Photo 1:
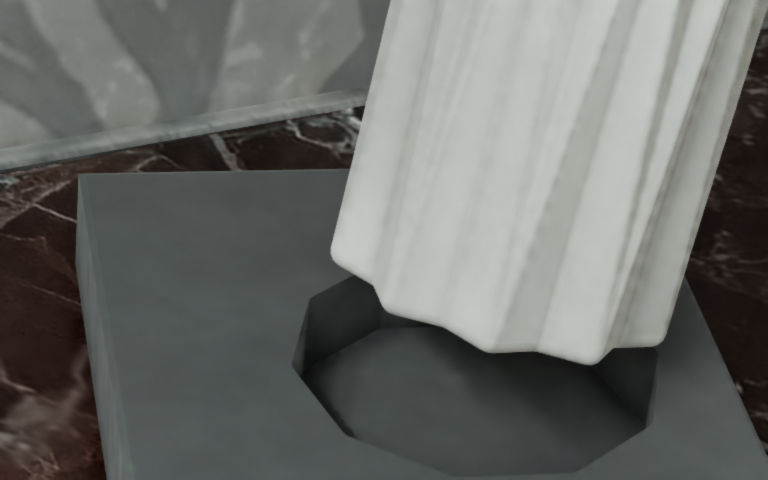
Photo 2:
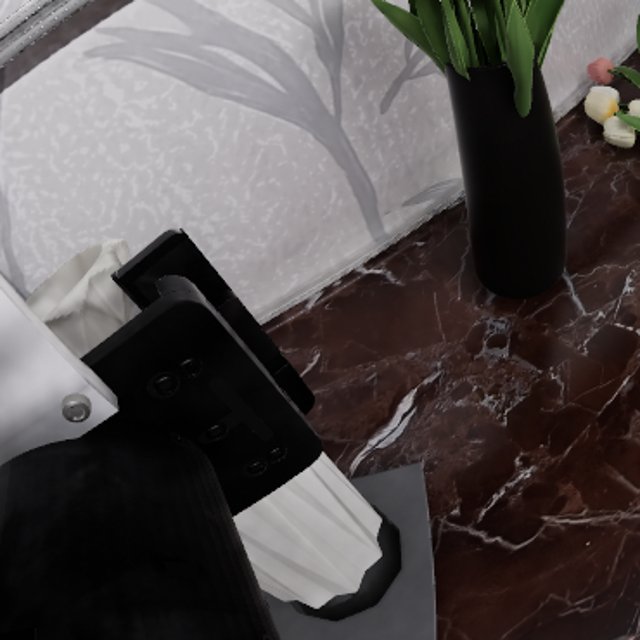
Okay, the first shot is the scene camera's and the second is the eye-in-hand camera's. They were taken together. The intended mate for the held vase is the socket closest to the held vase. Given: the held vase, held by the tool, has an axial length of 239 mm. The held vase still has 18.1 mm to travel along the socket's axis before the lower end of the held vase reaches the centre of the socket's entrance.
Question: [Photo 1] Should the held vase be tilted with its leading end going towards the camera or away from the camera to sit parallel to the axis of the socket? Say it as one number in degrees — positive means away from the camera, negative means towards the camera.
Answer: 12

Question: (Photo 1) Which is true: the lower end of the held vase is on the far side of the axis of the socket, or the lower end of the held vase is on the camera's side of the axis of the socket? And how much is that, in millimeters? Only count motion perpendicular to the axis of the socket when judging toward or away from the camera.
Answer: 5 mm to the far side

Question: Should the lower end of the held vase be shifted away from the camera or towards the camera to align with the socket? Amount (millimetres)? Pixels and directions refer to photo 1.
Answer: 5 mm towards

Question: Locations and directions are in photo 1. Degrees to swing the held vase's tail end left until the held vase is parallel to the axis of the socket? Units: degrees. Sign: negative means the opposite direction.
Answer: 7

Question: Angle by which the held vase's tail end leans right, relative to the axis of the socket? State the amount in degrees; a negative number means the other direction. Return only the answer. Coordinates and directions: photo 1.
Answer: 7
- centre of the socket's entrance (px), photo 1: [477, 359]
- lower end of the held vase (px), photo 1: [497, 286]
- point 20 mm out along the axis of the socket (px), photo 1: [487, 290]
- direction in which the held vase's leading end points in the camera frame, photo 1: [-0.23, 0.90, 0.38]
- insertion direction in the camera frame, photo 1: [-0.09, 0.82, 0.56]
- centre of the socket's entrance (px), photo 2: [337, 559]
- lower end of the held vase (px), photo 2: [325, 550]
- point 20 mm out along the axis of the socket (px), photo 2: [330, 554]
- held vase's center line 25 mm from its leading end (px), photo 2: [308, 538]
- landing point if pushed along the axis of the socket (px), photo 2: [331, 555]
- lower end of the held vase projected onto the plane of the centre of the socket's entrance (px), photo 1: [488, 347]

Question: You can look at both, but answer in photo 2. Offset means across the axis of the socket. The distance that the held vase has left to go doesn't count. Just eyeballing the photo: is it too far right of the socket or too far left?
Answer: It's too far left.

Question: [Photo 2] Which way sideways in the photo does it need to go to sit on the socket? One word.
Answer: right

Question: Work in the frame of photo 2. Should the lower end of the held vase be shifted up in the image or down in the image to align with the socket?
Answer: down

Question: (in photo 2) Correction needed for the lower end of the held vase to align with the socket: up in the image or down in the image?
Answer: down
